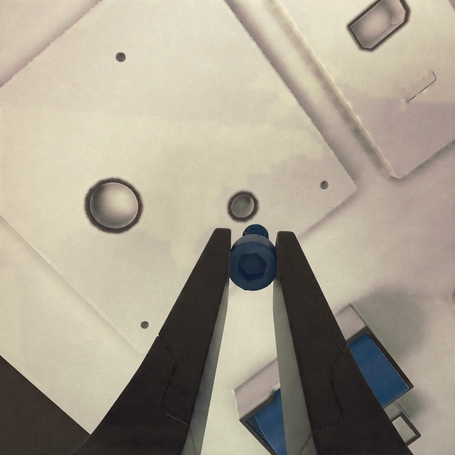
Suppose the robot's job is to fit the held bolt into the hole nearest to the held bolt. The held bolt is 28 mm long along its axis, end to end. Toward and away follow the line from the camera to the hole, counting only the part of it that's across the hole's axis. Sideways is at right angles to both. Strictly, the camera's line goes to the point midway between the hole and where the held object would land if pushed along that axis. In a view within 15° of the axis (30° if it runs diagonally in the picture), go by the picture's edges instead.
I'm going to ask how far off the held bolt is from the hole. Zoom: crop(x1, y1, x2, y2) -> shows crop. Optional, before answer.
crop(190, 180, 300, 290)
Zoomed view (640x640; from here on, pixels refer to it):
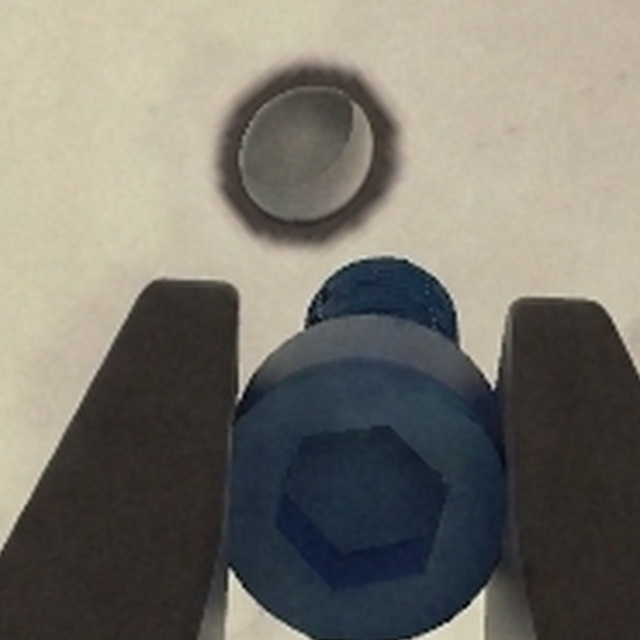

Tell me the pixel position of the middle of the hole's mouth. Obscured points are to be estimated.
[307, 156]

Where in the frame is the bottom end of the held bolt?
[382, 329]

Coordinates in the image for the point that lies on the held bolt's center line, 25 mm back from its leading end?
[367, 482]

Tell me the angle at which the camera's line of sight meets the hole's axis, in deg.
16°

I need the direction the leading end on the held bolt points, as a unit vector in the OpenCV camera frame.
[0.08, -0.24, 0.97]

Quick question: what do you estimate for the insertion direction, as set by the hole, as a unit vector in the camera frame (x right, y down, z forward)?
[-0.11, -0.28, 0.95]

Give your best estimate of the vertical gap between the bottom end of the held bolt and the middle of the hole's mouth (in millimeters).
43.9 mm

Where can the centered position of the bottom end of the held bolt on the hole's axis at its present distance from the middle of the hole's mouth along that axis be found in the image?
[423, 360]

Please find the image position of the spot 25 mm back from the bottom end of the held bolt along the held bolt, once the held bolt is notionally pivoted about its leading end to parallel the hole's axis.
[476, 503]

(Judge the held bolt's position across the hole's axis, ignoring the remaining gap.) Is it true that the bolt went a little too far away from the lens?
No

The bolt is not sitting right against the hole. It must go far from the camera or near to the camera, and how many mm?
Far from the camera, by 2.6 mm.

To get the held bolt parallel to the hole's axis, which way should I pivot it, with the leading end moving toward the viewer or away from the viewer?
Toward

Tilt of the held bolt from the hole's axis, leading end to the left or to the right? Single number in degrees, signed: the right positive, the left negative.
8

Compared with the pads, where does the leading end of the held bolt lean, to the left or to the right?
Right

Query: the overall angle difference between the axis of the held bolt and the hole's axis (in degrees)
11°

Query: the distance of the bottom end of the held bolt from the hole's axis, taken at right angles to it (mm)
2.8 mm
